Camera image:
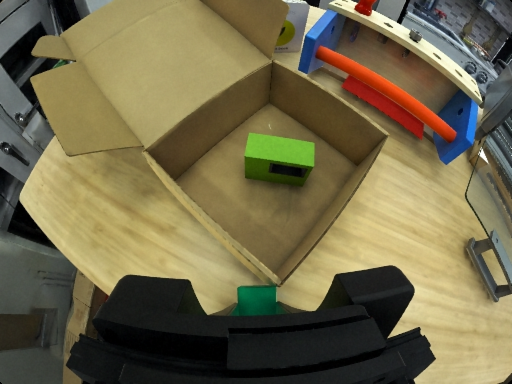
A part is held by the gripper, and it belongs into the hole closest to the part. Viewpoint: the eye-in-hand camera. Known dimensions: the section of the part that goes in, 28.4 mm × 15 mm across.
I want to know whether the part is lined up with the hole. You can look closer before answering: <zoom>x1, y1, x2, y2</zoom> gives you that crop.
<zoom>150, 90, 420, 360</zoom>
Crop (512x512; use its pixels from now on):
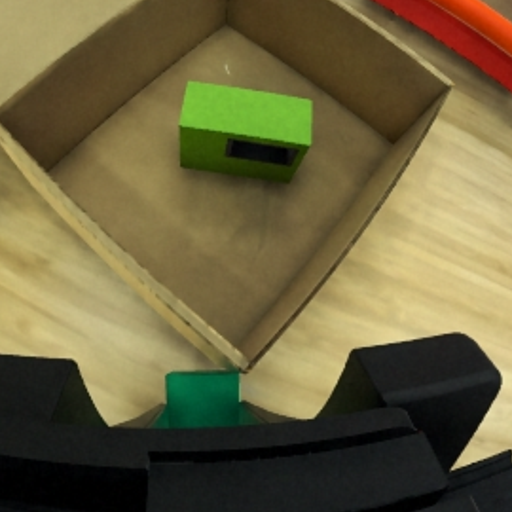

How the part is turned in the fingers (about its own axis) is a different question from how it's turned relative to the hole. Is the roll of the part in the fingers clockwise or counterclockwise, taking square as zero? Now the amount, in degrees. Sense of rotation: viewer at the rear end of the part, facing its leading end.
8° counterclockwise

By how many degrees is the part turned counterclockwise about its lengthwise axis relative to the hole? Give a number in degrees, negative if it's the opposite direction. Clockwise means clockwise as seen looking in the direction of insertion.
9

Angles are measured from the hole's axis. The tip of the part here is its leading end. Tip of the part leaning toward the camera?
Yes

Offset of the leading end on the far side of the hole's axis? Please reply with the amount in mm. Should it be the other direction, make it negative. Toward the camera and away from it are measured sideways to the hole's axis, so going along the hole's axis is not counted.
-7.7

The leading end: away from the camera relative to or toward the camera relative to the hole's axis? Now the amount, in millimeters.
7.7 mm toward
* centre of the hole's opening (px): (261, 152)
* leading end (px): (203, 372)
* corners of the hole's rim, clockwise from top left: (233, 140), (293, 149), (286, 164), (229, 156)
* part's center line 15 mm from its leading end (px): (204, 407)
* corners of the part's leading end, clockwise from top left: (165, 374), (172, 370), (239, 369), (238, 373)
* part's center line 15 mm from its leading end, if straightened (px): (198, 408)
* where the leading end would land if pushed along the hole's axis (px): (234, 142)
